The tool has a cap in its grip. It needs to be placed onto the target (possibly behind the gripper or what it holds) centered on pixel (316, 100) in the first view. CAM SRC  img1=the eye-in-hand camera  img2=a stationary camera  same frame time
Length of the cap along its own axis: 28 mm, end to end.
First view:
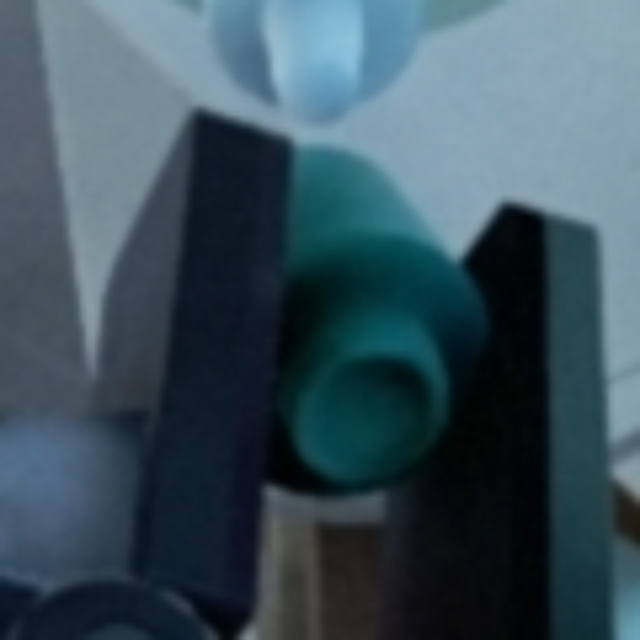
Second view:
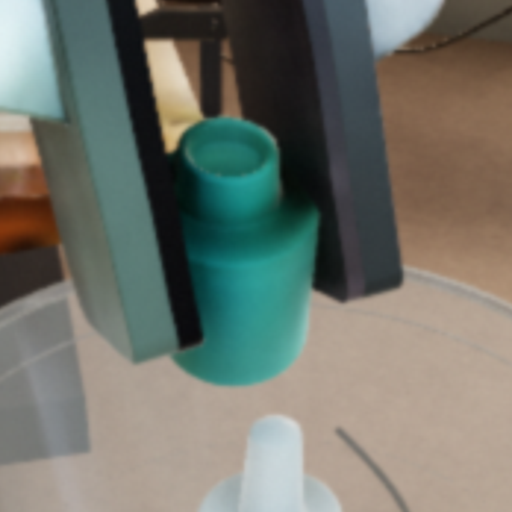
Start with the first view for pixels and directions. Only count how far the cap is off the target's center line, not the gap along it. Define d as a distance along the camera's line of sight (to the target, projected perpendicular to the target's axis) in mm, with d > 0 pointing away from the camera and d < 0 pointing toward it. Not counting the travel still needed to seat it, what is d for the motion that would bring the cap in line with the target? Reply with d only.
-9.0
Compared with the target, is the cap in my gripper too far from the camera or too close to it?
It's too far from the camera.
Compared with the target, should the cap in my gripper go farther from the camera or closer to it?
It should go closer to the camera.
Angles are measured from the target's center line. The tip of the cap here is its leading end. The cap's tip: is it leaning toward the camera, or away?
away
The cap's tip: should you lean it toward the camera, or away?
toward
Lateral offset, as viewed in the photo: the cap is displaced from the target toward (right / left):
Left
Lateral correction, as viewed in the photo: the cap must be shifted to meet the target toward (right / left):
Right
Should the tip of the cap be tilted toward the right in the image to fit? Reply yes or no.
yes
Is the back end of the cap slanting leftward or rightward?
It slants rightward.
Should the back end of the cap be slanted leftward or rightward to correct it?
It should be slanted leftward.
